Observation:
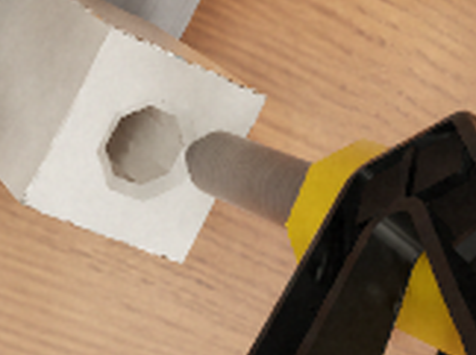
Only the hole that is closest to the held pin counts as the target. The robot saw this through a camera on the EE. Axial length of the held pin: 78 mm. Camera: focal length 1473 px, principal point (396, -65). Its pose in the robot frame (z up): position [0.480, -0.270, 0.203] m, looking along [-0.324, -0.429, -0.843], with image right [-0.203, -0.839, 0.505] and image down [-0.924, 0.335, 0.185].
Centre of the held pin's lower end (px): (198, 155)
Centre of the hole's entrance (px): (149, 149)
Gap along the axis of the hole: 1.7 mm
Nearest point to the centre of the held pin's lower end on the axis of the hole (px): (154, 153)
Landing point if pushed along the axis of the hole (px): (193, 150)
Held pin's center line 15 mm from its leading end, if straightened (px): (248, 194)
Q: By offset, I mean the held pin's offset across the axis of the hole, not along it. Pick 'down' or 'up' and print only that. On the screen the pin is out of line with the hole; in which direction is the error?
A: down
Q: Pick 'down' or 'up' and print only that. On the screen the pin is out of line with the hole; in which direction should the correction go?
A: up
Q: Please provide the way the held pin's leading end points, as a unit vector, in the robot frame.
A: [-0.09, 0.10, -0.99]
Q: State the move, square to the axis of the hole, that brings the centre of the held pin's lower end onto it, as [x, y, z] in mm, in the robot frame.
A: [2.7, 5.4, 0.0]
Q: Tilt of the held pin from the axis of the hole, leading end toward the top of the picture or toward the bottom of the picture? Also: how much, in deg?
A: 7 degrees down
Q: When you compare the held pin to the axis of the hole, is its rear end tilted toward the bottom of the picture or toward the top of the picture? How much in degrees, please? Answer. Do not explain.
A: 7 degrees up
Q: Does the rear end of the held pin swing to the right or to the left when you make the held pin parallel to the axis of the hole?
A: Left
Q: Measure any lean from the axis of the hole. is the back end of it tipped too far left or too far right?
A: right
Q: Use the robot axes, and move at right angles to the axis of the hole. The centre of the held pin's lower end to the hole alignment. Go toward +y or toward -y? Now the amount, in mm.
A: 5.4 mm +y
